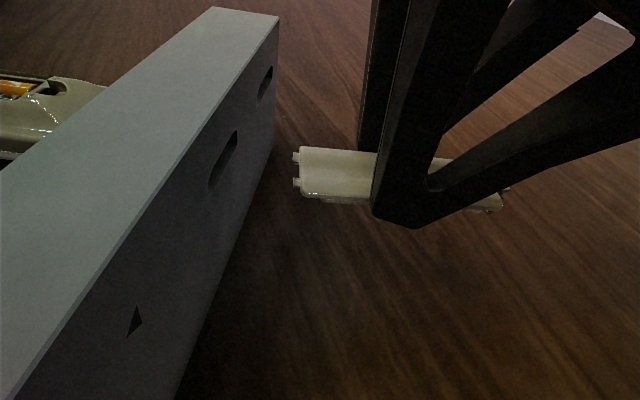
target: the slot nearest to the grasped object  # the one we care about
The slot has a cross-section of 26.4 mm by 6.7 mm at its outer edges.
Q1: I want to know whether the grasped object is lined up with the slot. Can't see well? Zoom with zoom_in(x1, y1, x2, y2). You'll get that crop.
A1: zoom_in(210, 20, 440, 250)
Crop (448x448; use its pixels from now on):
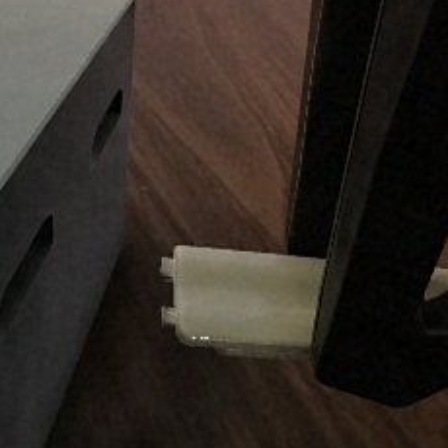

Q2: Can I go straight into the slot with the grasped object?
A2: Not yet. Tilt the grasped object's tail end 4° toward the bottom of the picture and 8° toward the viewer, pivoting on its leading end. Twist it 2° anticlockwise, as seen from its tail end. Then push it straight in.

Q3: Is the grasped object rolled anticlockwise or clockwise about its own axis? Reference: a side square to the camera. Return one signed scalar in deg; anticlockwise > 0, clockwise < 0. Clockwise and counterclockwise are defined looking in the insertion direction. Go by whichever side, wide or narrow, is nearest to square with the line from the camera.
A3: 33
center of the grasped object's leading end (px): x=161, y=291
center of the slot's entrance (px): x=27, y=270
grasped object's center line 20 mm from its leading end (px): x=299, y=303
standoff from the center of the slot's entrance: 19.1 mm
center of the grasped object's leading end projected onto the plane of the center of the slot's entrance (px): x=28, y=269
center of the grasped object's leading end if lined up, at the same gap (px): x=161, y=292
